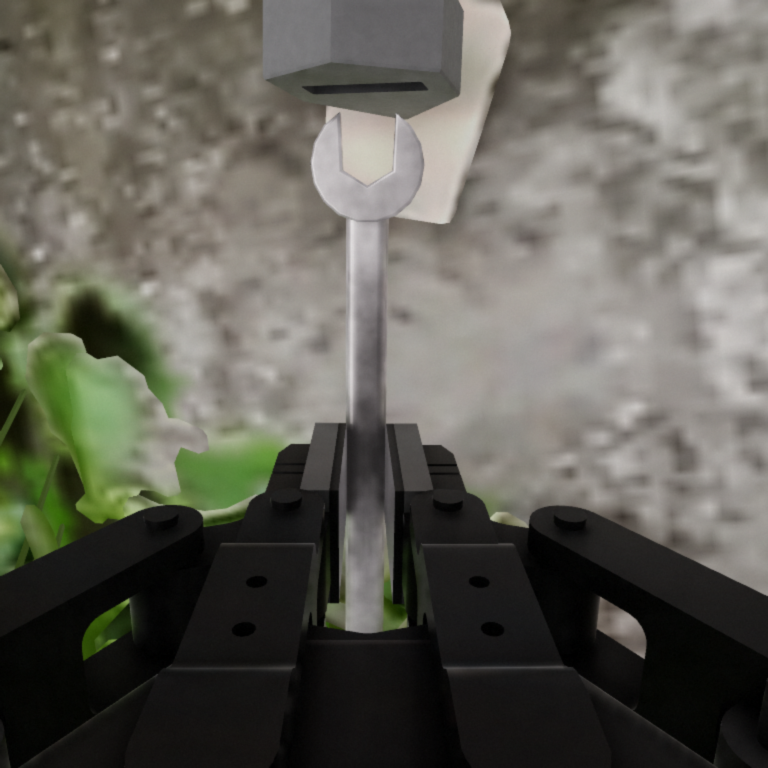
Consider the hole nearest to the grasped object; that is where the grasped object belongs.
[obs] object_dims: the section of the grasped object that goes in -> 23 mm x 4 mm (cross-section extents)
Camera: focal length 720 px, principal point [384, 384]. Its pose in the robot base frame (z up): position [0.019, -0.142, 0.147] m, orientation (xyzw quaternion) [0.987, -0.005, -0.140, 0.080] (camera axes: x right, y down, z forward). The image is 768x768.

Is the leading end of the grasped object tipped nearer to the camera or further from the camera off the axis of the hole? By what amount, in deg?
Nearer, 2°

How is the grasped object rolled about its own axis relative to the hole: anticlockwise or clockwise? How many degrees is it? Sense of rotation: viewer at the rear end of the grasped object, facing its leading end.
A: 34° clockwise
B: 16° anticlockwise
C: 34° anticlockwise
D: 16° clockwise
D

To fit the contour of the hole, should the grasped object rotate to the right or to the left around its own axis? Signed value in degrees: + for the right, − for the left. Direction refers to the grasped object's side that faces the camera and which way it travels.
-16

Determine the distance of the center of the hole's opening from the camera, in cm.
16.9 cm

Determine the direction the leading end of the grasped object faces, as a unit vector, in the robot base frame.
[0.06, 1.00, 0.04]

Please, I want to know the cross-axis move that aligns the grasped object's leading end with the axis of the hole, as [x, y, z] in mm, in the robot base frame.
[-4.9, 0.3, -13.0]

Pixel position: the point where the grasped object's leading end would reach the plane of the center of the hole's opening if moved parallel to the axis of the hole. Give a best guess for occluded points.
[369, 72]

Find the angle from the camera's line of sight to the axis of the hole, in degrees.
78°

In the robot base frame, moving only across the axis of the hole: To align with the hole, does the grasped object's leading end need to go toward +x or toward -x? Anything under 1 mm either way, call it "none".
-x

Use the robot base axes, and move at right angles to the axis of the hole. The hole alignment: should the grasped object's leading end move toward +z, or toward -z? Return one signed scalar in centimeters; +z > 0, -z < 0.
-1.30

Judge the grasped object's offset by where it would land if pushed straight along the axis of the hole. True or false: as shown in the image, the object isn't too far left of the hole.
True

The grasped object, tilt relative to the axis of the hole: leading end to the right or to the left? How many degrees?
Left, 1°

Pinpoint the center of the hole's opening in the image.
[364, 88]

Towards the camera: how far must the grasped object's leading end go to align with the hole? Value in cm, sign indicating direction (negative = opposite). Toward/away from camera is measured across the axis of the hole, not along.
-1.39

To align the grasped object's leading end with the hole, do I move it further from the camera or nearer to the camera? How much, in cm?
Further, 1.39 cm

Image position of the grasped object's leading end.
[368, 113]

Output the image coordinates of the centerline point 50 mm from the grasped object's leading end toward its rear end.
[366, 359]

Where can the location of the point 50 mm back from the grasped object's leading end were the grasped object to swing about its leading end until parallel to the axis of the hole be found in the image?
[362, 360]
